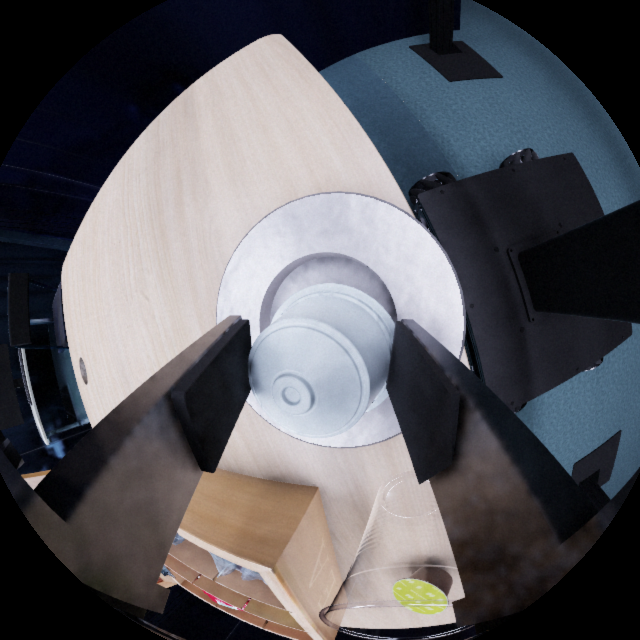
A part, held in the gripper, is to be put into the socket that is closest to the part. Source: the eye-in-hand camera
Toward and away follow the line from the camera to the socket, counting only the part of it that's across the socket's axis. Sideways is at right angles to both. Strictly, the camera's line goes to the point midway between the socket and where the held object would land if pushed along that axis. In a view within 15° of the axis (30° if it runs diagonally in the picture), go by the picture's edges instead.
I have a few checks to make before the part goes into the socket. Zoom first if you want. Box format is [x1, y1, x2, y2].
[120, 220, 470, 570]
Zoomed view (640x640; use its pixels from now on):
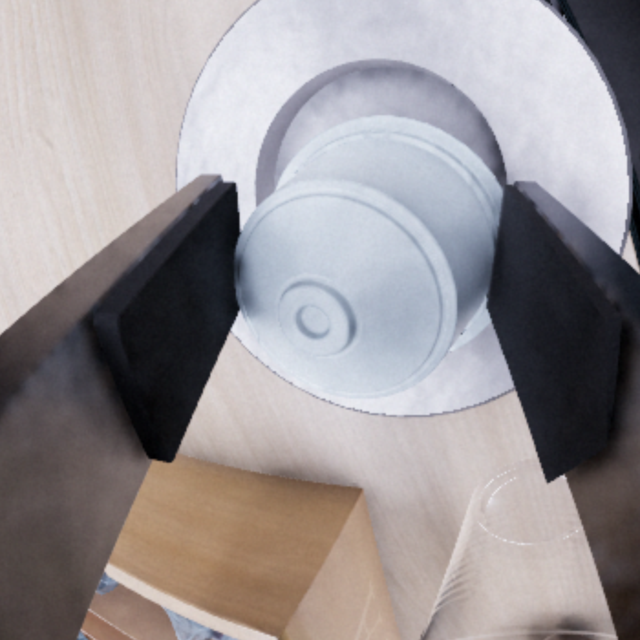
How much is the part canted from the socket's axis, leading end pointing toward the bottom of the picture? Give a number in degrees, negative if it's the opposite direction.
-4.2
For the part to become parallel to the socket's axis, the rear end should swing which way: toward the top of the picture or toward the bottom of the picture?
up
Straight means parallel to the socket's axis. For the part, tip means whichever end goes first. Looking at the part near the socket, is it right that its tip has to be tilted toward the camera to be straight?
No
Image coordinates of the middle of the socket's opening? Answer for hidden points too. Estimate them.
(370, 193)
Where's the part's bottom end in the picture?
(385, 246)
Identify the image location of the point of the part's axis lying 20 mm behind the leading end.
(352, 281)
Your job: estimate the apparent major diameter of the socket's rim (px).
264 px
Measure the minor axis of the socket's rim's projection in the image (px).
250 px
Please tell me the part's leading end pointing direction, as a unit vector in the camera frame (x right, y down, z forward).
[0.32, -0.17, 0.93]
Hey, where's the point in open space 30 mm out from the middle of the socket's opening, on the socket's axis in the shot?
(313, 212)
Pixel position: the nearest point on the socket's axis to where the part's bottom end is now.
(363, 196)
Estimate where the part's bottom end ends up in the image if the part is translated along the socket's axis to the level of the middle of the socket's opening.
(391, 241)
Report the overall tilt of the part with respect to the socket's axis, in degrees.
5.4°
